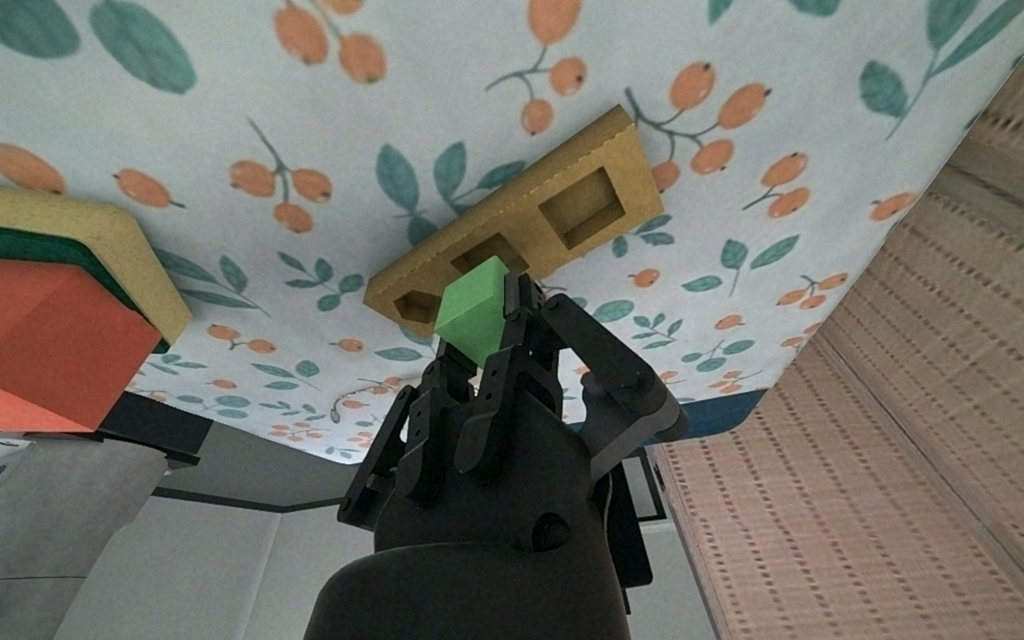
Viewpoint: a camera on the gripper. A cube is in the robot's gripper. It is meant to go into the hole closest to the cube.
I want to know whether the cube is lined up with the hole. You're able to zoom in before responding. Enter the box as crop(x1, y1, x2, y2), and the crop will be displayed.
crop(370, 130, 620, 380)
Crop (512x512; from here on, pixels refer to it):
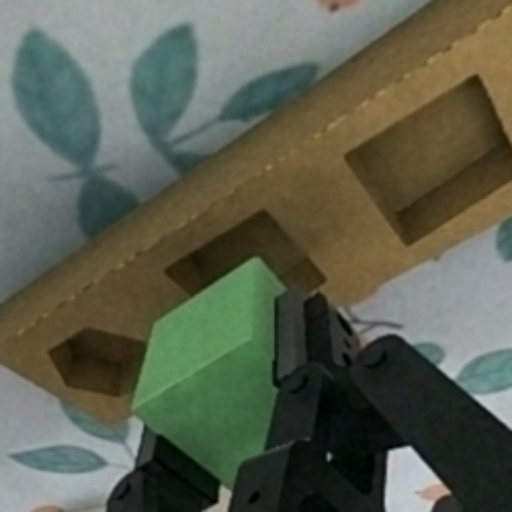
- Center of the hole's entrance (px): x=249, y=279
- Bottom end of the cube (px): x=245, y=334
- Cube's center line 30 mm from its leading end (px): x=240, y=403
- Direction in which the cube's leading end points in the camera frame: [-0.01, -0.64, 0.77]
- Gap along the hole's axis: 26.4 mm
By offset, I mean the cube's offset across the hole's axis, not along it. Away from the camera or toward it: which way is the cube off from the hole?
toward
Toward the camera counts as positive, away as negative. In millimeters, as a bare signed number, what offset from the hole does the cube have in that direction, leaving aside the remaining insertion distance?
2.8
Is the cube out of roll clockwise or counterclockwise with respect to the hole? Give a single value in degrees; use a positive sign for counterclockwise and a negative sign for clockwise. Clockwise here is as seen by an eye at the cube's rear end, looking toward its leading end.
2
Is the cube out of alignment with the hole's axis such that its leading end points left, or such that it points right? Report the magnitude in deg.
Right, 4°
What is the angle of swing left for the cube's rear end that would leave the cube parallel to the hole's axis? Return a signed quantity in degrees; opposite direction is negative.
-4
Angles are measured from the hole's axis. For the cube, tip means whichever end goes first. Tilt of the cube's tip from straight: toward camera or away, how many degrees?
Away, 12°
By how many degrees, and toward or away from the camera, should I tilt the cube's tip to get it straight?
12 degrees, toward the camera.
